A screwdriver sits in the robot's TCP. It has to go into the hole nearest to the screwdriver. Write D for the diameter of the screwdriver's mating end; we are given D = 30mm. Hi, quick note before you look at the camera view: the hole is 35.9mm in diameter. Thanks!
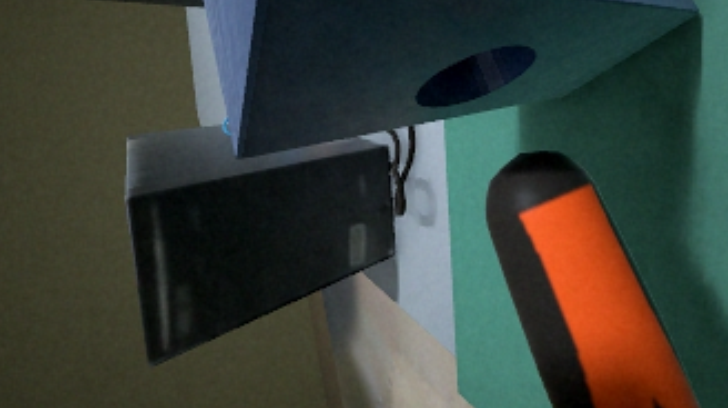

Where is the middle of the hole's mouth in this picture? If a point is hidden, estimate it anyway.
[477, 79]
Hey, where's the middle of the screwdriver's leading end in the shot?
[519, 153]
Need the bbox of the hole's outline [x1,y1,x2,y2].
[415, 45, 536, 107]
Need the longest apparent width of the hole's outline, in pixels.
129 px
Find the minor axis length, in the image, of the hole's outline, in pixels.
42 px
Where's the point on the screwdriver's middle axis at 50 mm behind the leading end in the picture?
[607, 360]
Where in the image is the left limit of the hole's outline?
[418, 104]
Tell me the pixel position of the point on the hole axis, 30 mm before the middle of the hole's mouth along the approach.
[519, 180]
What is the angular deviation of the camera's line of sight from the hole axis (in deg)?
72°
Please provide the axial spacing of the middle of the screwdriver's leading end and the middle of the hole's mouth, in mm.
23.5 mm
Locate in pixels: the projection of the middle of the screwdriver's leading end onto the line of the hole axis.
[509, 157]
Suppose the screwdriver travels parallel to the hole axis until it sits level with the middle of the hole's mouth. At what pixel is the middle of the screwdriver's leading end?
[486, 76]
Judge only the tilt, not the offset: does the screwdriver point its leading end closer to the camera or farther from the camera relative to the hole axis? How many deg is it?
Farther, 3°
